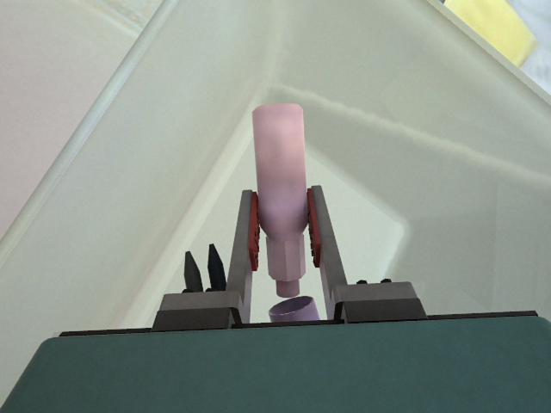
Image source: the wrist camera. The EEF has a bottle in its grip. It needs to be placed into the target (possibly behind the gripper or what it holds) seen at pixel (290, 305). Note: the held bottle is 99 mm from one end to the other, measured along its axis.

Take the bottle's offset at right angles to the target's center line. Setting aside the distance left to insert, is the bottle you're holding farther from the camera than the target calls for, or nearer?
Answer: Farther
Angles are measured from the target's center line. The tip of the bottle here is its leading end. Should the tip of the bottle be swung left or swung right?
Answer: It should be swung right.
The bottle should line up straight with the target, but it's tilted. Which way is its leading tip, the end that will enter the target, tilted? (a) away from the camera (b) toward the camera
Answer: a
